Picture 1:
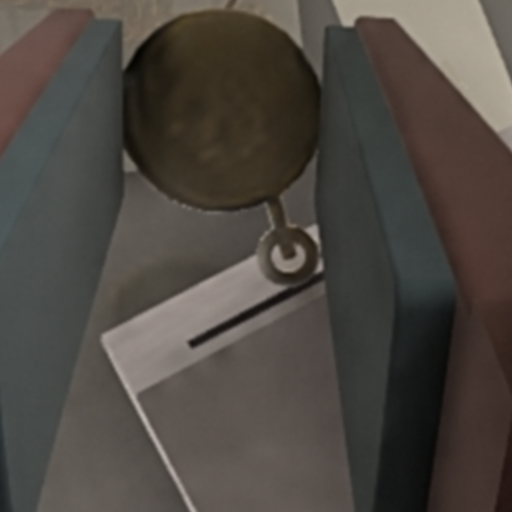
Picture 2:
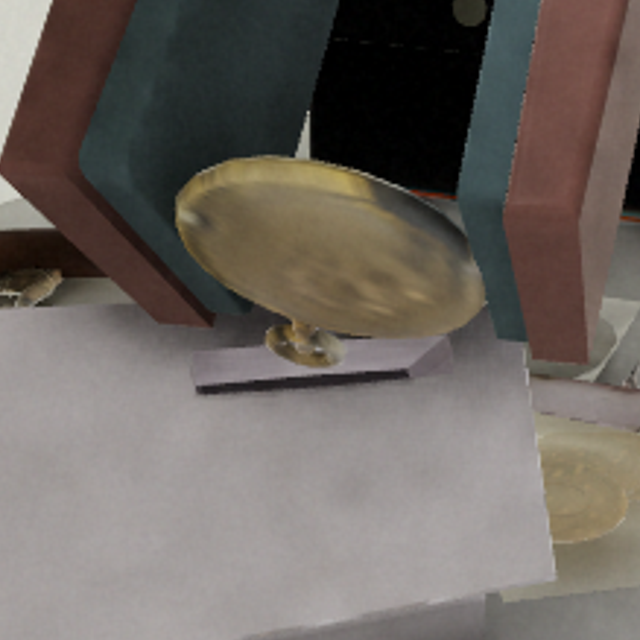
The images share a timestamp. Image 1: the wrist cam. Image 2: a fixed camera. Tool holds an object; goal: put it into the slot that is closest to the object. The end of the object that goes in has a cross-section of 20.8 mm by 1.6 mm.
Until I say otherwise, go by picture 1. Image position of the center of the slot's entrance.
(281,296)
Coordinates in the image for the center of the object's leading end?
(300,282)
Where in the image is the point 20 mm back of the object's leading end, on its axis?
(223,119)
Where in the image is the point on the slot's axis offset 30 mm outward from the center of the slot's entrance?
(164,41)
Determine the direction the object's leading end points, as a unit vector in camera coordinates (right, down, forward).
[0.39, 0.81, 0.43]
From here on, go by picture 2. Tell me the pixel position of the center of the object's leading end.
(301,360)
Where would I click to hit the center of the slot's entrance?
(329,363)
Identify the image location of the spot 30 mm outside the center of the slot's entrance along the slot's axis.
(391,274)
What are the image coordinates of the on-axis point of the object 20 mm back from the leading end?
(335,266)
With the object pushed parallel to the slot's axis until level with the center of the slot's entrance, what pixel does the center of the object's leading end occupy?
(301,361)
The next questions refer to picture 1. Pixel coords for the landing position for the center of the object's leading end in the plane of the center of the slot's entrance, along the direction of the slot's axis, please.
(302,287)
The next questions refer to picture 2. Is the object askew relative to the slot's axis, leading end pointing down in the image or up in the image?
down
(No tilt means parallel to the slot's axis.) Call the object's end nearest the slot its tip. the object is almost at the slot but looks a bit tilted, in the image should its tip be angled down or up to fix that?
its tip should be angled up.
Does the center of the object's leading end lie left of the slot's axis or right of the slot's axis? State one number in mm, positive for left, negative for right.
2
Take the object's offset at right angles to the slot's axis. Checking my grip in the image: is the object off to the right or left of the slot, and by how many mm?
Left, 2 mm
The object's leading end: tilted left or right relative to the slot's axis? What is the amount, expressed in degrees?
left, 1 degree
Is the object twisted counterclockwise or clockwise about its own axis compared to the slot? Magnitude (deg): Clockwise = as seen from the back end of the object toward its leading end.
clockwise, 20 degrees
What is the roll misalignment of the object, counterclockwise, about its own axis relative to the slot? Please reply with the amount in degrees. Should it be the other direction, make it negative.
-20
